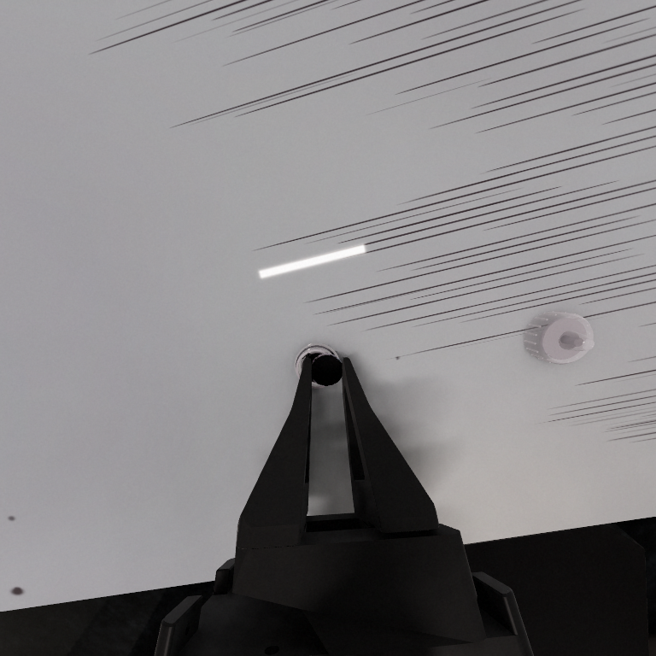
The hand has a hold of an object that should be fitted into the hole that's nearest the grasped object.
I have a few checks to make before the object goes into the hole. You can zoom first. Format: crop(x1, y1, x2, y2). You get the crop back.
crop(280, 320, 380, 420)
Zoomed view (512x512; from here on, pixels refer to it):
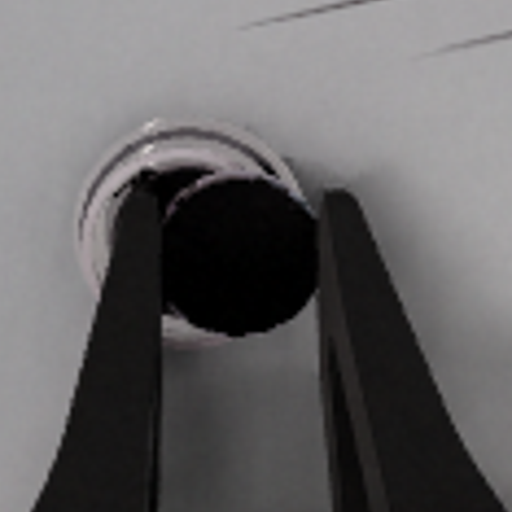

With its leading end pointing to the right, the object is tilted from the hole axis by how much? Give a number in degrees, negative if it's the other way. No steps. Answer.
-6

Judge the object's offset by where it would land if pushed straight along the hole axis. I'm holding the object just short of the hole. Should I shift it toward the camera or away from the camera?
I should shift it away from the camera.

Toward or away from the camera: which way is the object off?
Toward the camera

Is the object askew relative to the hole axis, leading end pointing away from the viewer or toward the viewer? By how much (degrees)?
0°

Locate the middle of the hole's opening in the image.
(185,250)

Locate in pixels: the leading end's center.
(237,248)

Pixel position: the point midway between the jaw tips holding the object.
(239,213)

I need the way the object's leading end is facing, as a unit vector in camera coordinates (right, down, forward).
[-0.06, -0.19, 0.98]

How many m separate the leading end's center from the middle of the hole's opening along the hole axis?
0.003 m

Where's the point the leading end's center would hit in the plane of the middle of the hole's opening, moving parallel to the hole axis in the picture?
(238,241)
